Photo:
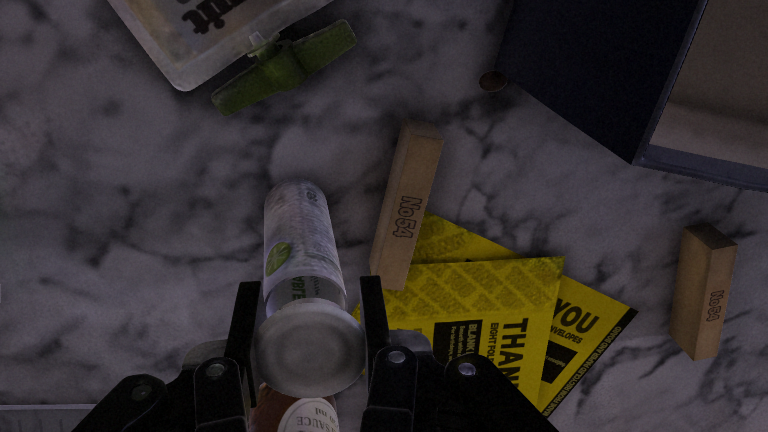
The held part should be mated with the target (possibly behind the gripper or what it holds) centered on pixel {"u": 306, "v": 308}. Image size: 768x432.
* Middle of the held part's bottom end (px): (311,333)
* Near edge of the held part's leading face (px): (307,297)
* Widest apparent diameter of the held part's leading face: 87 px
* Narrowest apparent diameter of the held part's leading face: 69 px
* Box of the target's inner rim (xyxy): [266, 275, 345, 339]
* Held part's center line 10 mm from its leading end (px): (310,354)
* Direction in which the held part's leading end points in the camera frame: [-0.09, -0.46, 0.88]
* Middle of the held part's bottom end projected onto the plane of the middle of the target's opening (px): (306,292)
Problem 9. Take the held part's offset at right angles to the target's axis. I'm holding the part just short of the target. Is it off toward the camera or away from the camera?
It's off toward the camera.
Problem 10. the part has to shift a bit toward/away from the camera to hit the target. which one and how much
away, 7 mm
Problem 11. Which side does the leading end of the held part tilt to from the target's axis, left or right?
Right
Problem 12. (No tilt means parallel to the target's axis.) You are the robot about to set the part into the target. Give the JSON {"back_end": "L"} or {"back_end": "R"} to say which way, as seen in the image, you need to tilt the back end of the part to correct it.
{"back_end": "R"}
